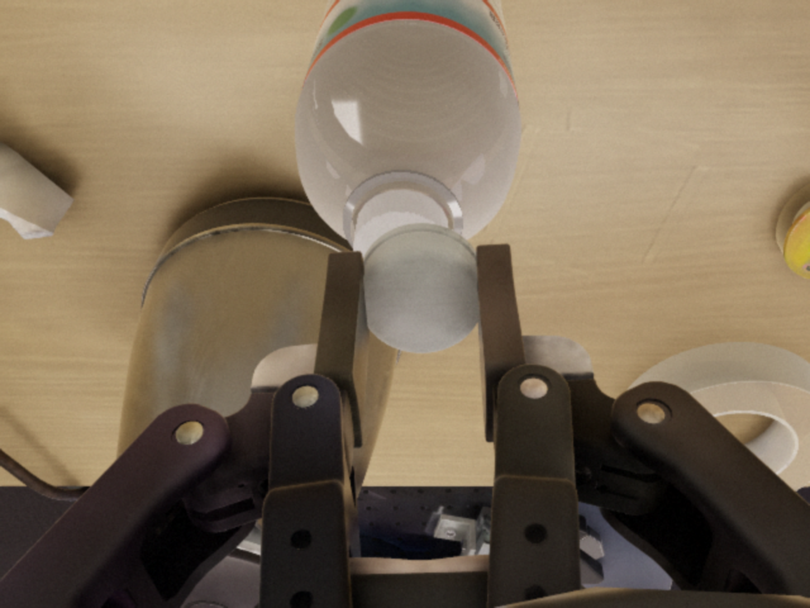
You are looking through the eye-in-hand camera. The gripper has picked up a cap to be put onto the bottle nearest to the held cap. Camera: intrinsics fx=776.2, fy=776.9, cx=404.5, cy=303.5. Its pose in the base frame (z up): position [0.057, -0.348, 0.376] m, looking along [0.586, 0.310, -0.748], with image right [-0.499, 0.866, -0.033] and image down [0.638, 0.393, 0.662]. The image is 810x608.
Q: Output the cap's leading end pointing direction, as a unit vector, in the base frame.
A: [0.14, 0.07, -0.99]
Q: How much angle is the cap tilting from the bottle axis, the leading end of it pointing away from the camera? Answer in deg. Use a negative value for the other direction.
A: 9.1
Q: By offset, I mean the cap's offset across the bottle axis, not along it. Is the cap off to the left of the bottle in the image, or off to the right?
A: It's off to the right.
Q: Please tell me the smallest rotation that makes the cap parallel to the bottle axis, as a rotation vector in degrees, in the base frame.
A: [-4, 8, 0]
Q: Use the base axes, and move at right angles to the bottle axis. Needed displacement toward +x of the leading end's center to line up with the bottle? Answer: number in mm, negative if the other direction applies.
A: -0.1
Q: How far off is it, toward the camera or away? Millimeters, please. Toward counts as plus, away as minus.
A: -2.8 mm
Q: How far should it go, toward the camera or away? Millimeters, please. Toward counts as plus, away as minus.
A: +2.8 mm
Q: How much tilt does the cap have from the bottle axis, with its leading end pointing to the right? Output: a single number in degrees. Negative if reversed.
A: -0.4
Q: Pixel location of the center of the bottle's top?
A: [401, 251]
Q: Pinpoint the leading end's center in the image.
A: [421, 278]
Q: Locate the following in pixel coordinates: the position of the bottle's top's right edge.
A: [449, 253]
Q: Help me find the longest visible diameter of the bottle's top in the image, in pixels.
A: 95
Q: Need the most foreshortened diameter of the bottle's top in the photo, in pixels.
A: 75
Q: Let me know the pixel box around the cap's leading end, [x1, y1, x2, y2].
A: [359, 222, 483, 329]
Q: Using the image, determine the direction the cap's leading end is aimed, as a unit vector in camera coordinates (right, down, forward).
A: [0.02, -0.54, 0.84]
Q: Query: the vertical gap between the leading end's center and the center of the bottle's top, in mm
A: 5.8
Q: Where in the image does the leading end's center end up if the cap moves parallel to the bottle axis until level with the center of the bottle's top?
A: [421, 262]
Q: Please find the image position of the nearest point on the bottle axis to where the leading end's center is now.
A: [400, 267]
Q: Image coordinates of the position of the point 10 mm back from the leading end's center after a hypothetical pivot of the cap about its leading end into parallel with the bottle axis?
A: [420, 307]
